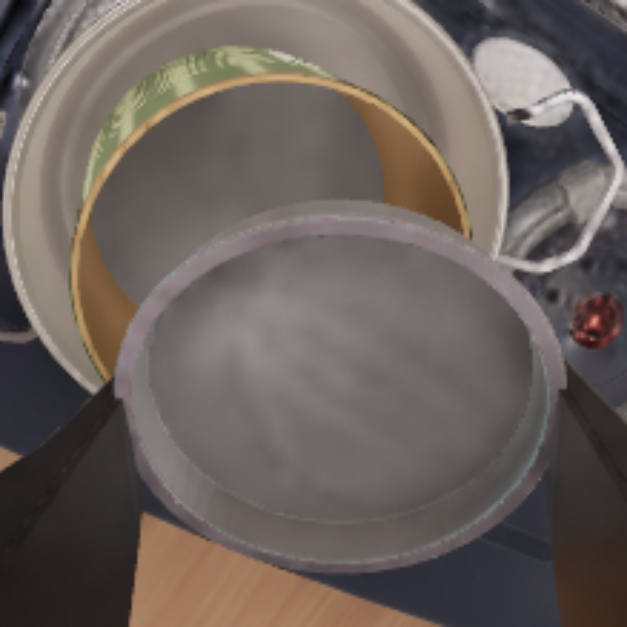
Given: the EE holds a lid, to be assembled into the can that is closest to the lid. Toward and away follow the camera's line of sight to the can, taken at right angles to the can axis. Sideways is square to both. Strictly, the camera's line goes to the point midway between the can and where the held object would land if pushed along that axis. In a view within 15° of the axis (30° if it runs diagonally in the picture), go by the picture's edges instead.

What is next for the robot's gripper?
Tilt the lid's back end 16° right and 5° closer to the camera, pivoting on its leading end. Move the lid 2.0 mm left and 14.8 mm closer to the camera. Then slide it straight in.
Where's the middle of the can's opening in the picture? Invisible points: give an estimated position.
[277, 278]
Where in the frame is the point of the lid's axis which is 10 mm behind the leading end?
[339, 418]
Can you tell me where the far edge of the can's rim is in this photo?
[353, 432]
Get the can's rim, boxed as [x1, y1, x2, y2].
[79, 82, 464, 450]
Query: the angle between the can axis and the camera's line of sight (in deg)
21
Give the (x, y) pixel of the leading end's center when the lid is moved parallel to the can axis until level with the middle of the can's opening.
[327, 351]
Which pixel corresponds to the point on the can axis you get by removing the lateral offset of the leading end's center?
[287, 300]
